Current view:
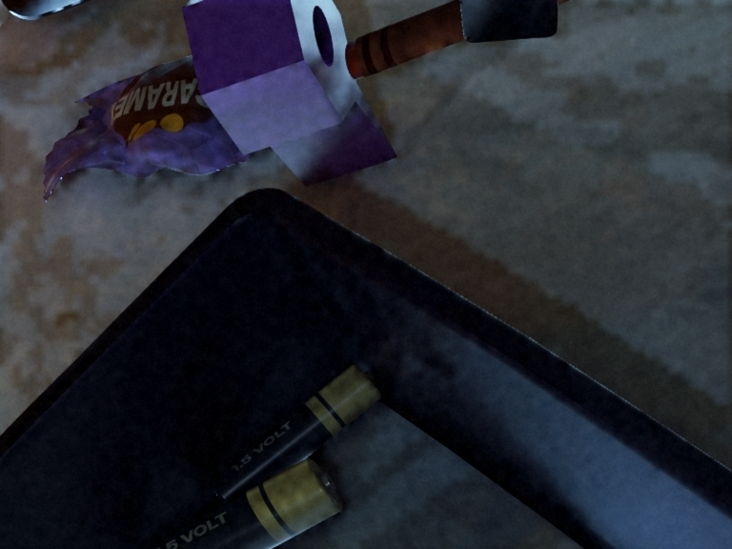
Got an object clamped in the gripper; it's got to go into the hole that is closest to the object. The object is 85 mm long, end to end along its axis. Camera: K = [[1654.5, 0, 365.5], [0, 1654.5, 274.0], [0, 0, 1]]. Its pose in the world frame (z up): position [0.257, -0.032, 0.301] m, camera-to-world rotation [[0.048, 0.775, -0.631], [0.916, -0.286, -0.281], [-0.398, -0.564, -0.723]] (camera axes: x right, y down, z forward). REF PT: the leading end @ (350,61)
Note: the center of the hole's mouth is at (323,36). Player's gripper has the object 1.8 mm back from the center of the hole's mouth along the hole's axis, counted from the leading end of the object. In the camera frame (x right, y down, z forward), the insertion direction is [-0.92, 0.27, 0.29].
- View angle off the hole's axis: 74°
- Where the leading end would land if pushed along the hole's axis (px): (343,63)
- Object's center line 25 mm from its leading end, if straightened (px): (444,29)
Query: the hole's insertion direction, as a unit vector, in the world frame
[-0.02, -1.00, 0.00]
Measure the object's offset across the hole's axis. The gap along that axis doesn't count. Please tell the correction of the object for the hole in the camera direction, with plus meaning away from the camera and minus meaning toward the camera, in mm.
-9.4 mm
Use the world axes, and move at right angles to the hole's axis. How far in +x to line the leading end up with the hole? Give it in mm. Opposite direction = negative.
1.9
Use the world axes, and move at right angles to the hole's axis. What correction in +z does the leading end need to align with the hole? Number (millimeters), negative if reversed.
12.2
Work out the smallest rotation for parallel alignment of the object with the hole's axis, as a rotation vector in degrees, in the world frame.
[-4, 0, 1]
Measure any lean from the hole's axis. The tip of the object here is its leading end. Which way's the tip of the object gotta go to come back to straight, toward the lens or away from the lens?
Toward
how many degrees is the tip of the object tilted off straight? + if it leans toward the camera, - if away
-3°
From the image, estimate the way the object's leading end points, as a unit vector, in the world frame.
[-0.03, -1.00, -0.06]
